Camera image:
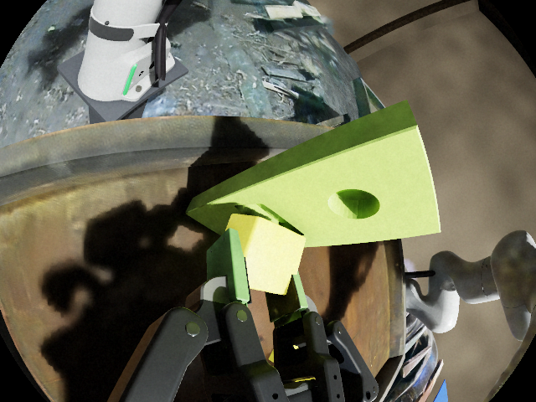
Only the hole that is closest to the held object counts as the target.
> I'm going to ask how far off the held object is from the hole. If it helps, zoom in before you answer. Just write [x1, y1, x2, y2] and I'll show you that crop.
[200, 170, 350, 320]
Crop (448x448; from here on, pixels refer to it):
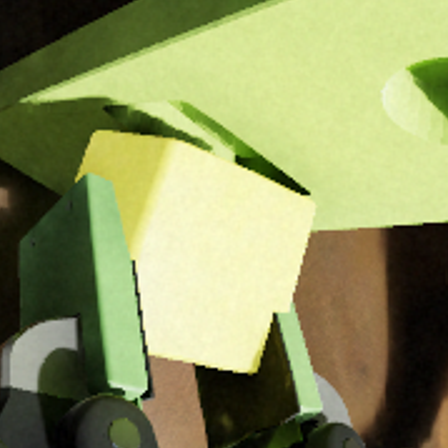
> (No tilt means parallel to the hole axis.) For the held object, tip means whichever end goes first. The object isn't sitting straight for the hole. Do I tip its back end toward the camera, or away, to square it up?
Toward
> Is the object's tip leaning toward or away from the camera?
It's leaning toward the camera.
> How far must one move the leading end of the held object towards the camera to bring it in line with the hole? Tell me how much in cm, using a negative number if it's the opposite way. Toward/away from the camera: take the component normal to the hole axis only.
-0.66
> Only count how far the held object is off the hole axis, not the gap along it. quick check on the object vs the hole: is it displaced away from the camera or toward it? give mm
toward the camera, 6.6 mm
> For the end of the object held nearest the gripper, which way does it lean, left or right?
right
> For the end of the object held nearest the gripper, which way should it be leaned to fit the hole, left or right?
left
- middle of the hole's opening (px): [207, 153]
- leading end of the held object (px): [208, 165]
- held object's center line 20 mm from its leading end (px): [177, 273]
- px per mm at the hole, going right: 5.2
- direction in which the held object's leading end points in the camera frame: [0.27, -0.92, 0.30]
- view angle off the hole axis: 65.8°
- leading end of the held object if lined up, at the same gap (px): [199, 177]
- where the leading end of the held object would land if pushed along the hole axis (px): [216, 140]
